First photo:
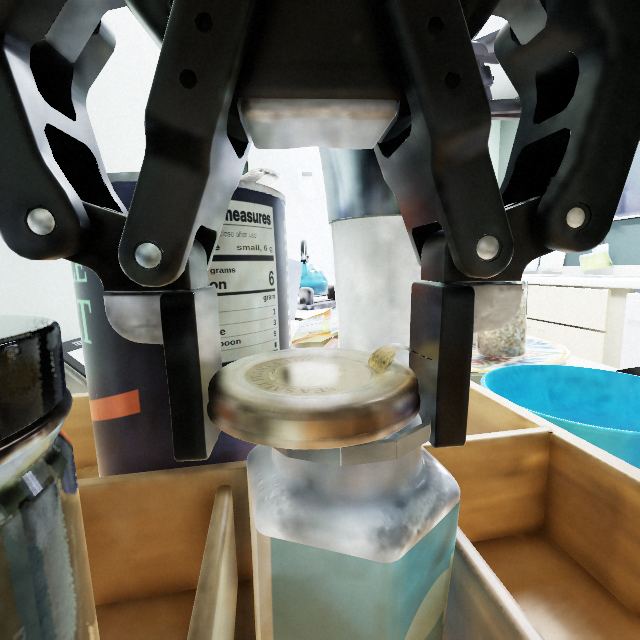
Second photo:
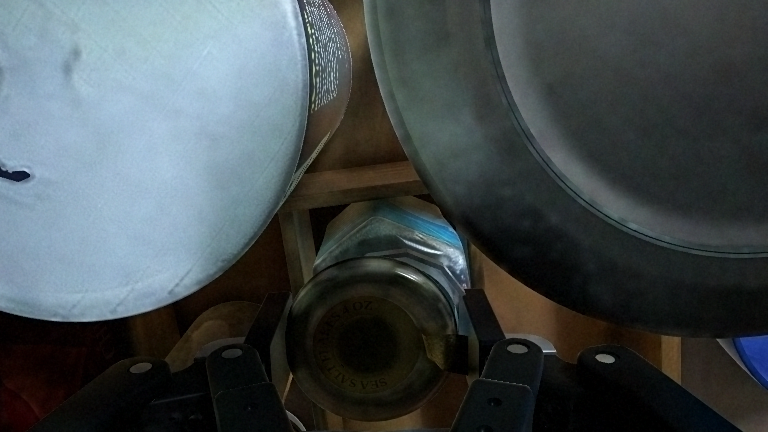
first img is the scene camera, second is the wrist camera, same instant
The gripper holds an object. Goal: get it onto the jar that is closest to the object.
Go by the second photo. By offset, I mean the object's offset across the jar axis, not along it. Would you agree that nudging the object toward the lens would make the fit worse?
No
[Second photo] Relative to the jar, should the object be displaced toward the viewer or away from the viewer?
Toward the viewer
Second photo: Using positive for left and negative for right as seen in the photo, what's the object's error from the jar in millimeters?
+7.4 mm
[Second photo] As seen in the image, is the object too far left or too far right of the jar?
Too far left
